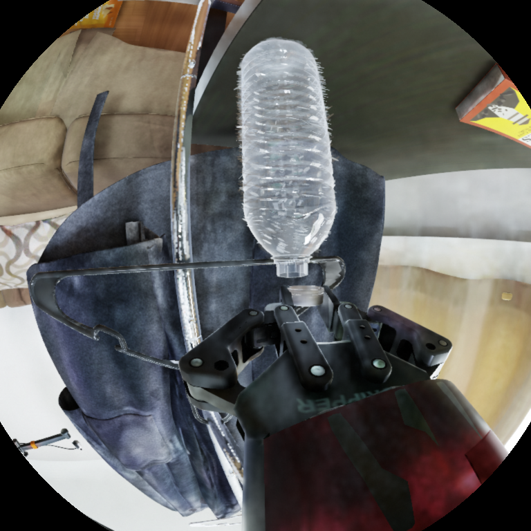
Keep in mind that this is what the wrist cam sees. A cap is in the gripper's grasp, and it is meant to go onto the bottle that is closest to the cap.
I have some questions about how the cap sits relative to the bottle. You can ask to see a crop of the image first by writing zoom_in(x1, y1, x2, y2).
zoom_in(270, 240, 370, 340)
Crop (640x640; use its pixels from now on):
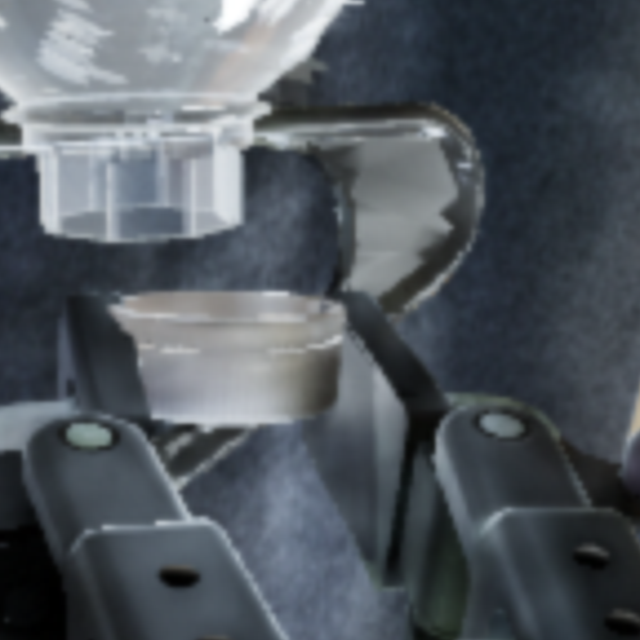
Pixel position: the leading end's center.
[226, 305]
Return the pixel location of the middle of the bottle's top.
[139, 221]
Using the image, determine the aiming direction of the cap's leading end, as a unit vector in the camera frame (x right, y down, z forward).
[0.00, -1.00, -0.03]
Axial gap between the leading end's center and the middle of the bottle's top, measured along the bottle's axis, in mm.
11.8 mm
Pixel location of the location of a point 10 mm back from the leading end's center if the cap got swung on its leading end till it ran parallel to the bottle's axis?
[226, 384]
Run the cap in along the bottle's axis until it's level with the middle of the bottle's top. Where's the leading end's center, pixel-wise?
[225, 207]
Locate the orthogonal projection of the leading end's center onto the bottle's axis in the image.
[141, 323]
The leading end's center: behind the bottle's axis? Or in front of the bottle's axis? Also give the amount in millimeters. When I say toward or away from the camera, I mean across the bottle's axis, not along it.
Unclear from this view: probably between 5.0 mm behind and 17.0 mm behind. A closer look or another angle would help.
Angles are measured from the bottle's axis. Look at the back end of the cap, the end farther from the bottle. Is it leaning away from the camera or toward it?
Toward it
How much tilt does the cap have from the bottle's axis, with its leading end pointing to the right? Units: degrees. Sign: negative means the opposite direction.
1.5
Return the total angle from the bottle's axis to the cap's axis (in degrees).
6.2°
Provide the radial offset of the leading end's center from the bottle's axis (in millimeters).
12.9 mm
